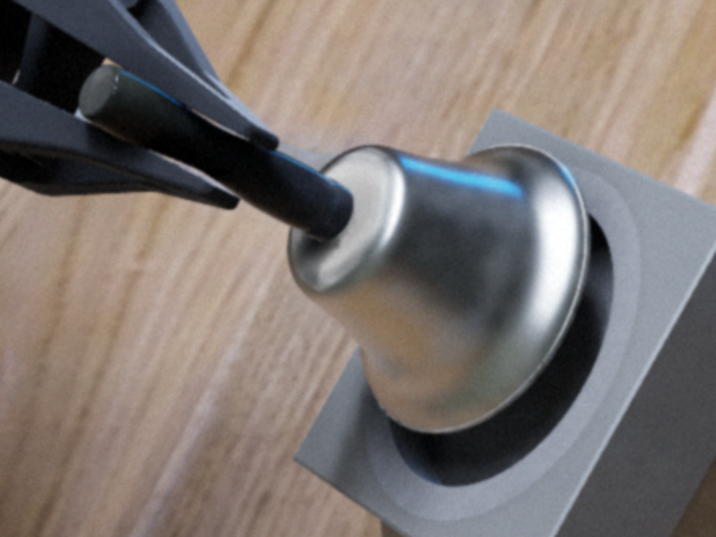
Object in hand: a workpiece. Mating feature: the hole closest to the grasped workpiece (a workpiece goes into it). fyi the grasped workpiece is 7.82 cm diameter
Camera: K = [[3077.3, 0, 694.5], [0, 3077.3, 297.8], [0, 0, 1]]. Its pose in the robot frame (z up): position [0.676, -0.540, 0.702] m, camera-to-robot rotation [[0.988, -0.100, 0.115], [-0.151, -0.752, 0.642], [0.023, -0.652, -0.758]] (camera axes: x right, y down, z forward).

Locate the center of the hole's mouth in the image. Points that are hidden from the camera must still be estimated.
[498, 340]
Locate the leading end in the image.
[475, 289]
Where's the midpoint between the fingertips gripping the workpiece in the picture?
[245, 169]
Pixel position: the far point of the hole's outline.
[420, 295]
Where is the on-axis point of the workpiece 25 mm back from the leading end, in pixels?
[407, 252]
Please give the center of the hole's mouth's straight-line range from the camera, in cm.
77.6 cm
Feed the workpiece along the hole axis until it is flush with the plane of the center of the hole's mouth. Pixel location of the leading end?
[494, 299]
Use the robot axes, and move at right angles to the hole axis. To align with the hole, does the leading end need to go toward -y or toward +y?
-y
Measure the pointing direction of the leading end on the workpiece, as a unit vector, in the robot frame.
[0.66, 0.08, -0.74]
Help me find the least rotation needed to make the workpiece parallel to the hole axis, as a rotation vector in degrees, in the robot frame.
[-3, -2, -3]
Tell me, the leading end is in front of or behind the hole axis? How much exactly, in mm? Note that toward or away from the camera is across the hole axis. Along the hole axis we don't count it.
10 mm behind
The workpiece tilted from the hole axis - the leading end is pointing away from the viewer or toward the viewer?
Away
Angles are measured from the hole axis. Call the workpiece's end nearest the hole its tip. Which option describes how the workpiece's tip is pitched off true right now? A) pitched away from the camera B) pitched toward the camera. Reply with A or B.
A
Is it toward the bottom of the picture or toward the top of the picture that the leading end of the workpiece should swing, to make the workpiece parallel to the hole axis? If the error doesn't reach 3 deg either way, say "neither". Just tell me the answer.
neither
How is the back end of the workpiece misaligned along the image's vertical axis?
Tilted down
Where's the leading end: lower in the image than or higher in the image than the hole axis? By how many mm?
8 mm higher
